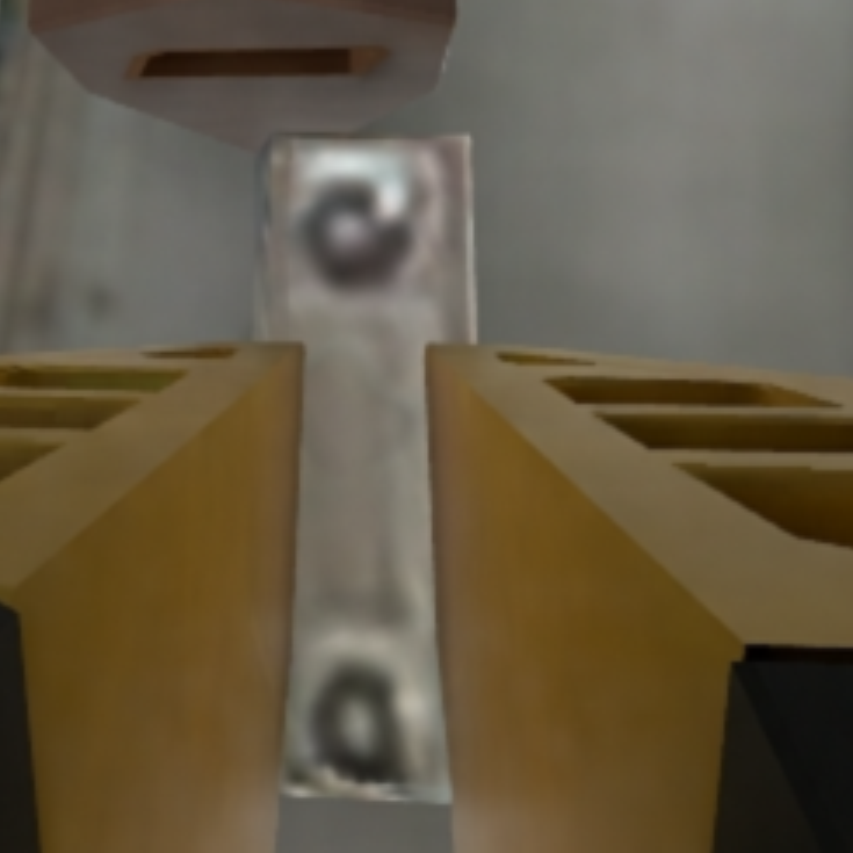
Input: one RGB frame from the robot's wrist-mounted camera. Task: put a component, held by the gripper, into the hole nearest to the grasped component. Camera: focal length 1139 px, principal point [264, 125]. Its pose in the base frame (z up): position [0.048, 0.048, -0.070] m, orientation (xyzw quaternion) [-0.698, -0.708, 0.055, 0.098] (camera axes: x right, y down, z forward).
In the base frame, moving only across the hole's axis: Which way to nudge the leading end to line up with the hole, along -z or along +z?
+z
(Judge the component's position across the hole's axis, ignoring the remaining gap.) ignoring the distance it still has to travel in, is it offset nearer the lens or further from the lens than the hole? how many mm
further from the lens, 2.7 mm
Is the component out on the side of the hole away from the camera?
Yes
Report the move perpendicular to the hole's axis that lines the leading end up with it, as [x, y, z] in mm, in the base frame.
[0.0, -8.5, 1.9]
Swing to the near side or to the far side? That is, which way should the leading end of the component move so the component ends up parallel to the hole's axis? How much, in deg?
Near side, 1°
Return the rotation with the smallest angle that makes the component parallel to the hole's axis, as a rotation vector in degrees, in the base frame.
[0, 1, 0]
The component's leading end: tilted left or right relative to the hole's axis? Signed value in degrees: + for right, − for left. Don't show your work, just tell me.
0
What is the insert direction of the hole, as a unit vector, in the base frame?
[-1.00, 0.00, 0.00]
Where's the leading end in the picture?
[359, 135]
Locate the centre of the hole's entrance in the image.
[250, 63]
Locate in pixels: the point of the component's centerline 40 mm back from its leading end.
[364, 702]
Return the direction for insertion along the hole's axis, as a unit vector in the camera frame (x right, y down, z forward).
[0.01, -0.98, 0.22]
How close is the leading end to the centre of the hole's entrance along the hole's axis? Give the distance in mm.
5.0 mm
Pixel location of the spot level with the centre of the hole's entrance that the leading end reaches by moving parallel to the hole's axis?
[358, 72]
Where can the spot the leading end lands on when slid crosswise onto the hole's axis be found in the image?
[250, 127]
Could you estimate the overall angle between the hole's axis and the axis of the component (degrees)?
1°
